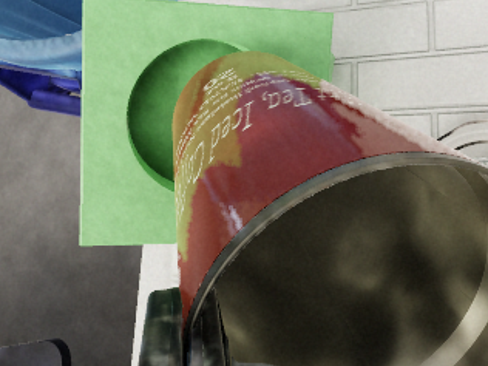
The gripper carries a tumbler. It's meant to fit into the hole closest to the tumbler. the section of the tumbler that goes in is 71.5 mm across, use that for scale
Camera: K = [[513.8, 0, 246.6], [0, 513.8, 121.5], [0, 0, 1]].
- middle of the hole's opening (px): (209, 120)
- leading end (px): (246, 123)
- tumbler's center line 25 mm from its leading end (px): (258, 142)
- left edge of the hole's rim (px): (126, 122)
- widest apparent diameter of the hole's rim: 162 px
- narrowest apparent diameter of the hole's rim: 158 px

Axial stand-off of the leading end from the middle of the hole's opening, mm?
Unclear when looking along the axis: roughly 0 to 16 mm. A side view would settle it.
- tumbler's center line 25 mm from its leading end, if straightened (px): (258, 131)
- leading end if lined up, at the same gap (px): (211, 122)
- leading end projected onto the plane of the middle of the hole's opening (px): (243, 121)

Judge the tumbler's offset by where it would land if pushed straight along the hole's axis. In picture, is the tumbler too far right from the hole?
Yes

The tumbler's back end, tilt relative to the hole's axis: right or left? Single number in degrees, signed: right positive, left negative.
1

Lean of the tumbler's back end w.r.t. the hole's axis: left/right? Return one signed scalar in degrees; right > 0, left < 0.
1

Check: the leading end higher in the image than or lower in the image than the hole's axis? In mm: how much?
0.9 mm lower

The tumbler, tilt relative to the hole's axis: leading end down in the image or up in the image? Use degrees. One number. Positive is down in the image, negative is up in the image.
-11
